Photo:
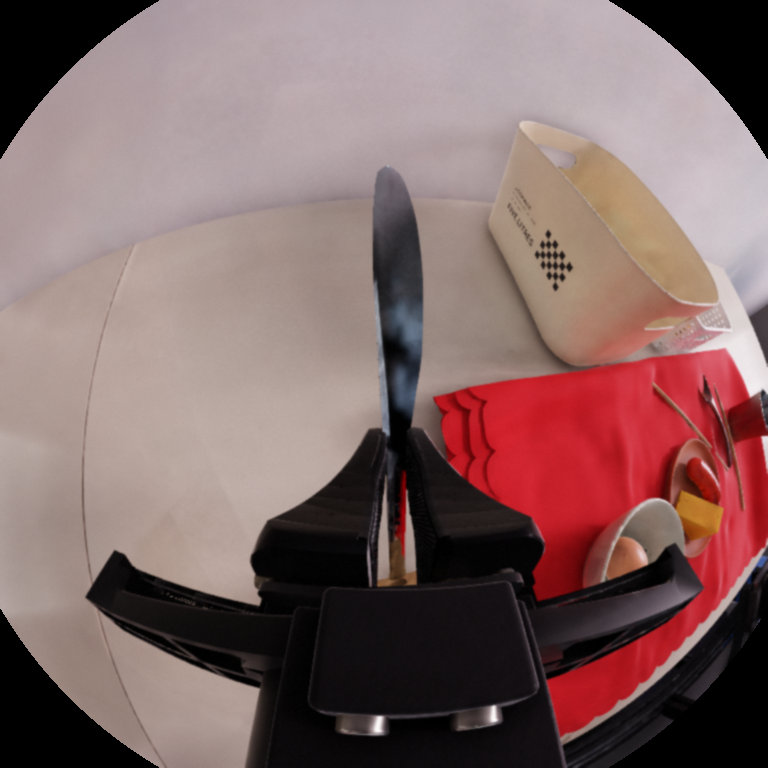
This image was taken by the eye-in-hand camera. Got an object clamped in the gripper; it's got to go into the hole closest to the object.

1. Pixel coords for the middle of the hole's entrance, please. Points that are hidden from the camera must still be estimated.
(396, 583)
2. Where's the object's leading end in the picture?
(397, 577)
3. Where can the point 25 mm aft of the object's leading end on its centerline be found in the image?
(397, 558)
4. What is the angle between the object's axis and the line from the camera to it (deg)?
27.8
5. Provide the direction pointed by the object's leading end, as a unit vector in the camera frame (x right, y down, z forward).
[0.03, 0.90, 0.44]
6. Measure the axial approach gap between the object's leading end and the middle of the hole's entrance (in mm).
3.9
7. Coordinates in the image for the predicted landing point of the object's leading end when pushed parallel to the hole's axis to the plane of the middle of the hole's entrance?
(397, 581)
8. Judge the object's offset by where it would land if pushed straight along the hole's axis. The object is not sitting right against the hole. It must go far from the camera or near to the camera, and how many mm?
Near to the camera, by 1.6 mm.
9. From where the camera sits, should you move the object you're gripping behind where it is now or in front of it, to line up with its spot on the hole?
In front
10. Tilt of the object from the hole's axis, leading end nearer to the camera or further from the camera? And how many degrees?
18.7° further
